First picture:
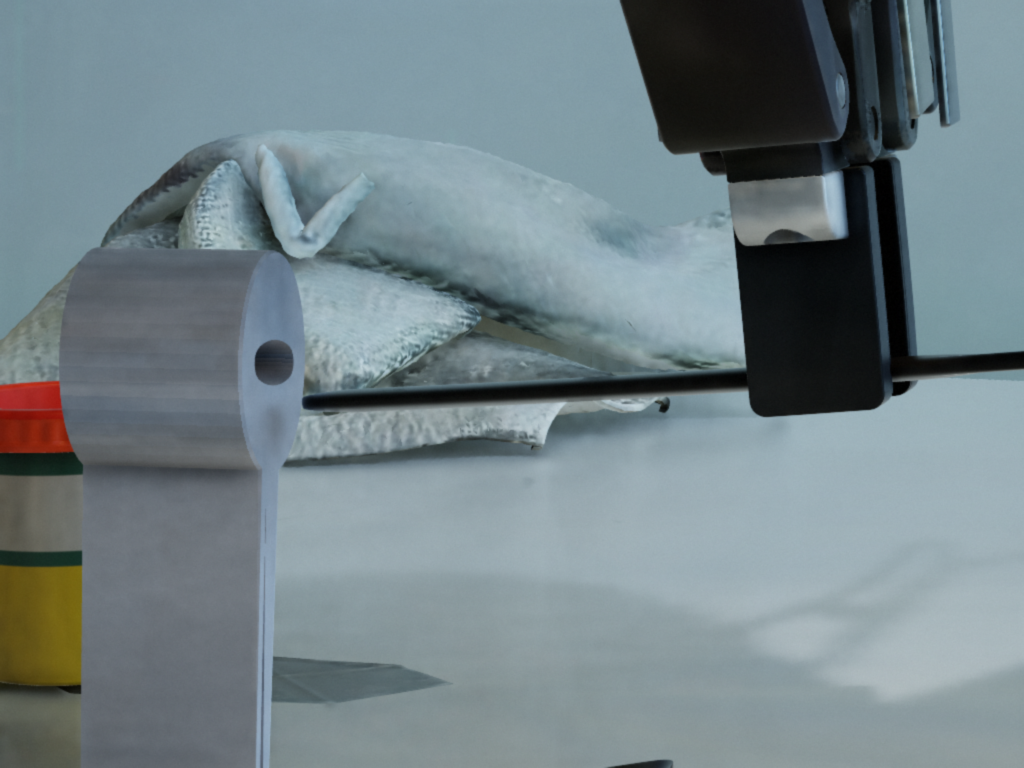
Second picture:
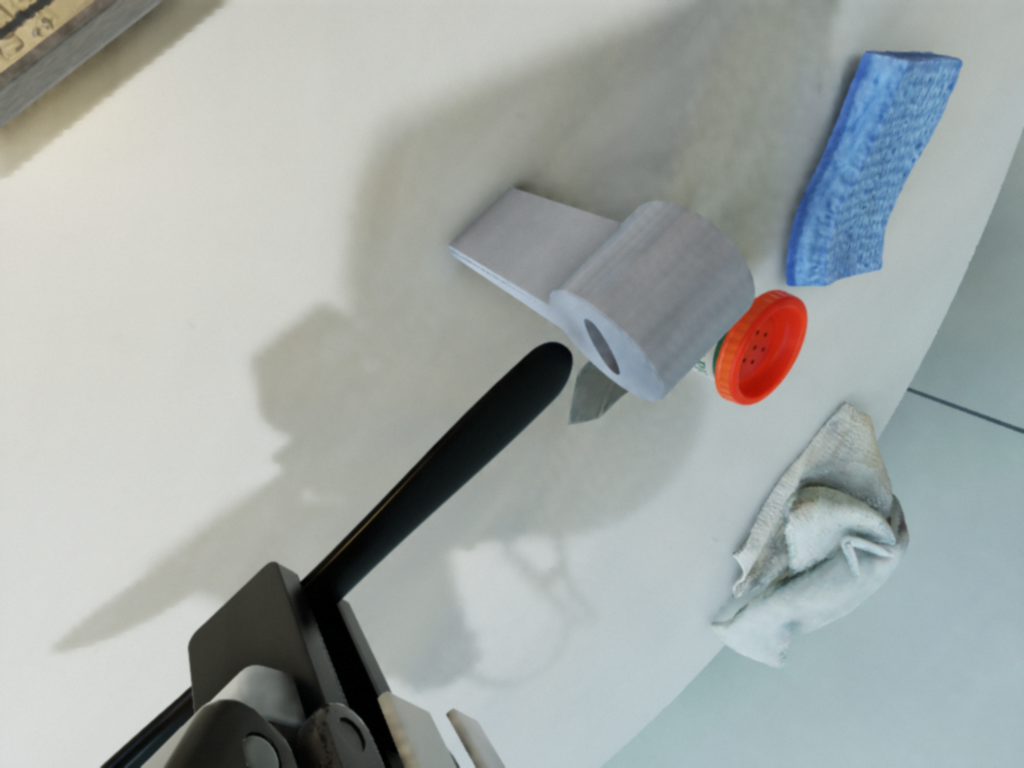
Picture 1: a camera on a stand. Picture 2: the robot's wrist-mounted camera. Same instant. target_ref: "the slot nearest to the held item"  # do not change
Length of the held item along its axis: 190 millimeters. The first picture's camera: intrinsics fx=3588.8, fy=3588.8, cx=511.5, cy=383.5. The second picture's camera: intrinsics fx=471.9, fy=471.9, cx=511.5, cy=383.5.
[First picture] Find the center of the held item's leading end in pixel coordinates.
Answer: x=306, y=402

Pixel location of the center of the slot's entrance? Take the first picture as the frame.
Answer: x=274, y=362

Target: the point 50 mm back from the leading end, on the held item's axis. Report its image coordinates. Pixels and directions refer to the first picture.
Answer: x=588, y=385

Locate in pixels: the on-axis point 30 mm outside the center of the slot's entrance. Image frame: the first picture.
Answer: x=447, y=366

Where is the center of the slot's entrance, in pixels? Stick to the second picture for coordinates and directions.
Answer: x=602, y=348

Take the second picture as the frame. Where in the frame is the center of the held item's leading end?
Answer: x=569, y=352

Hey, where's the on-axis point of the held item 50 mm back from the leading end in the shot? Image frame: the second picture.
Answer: x=422, y=492

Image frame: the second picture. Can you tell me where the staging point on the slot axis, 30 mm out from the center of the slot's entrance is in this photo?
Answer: x=517, y=434

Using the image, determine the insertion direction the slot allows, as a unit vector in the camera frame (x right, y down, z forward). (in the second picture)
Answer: [0.71, -0.70, 0.09]

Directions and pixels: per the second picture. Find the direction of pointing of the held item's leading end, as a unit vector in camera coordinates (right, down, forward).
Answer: [0.71, -0.67, 0.24]

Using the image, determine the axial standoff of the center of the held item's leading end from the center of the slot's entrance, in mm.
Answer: 5.8 mm

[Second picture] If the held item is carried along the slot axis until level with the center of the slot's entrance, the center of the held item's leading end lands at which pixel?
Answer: x=584, y=336

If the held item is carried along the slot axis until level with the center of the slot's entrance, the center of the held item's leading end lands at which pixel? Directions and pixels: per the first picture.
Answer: x=273, y=402

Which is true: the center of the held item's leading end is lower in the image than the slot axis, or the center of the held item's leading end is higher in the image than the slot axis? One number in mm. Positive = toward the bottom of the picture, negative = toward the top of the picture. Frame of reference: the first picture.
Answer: 6.6

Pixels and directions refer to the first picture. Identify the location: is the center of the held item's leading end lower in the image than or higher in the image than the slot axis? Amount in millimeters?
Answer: Lower, 6.6 mm

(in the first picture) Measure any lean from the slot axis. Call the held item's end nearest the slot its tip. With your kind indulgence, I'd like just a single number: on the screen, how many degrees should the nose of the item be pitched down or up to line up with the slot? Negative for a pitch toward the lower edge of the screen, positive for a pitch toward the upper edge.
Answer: +5°

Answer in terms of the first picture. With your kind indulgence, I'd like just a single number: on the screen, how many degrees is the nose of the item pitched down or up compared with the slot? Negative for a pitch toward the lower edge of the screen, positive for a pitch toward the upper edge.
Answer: -5°

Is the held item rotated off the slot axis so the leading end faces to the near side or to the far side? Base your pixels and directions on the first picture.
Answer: Far side

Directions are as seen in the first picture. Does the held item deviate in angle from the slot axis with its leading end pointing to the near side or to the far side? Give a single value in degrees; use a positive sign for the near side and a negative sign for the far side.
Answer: -8

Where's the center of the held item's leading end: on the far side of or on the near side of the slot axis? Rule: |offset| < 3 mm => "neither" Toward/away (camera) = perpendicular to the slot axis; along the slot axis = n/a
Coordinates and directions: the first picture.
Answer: neither

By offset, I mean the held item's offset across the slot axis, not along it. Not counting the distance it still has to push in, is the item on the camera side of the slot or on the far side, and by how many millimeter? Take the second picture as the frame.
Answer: On the far side, 4.0 mm.

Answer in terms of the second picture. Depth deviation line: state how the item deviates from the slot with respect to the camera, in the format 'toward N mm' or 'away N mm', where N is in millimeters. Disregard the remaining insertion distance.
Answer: away 4.0 mm
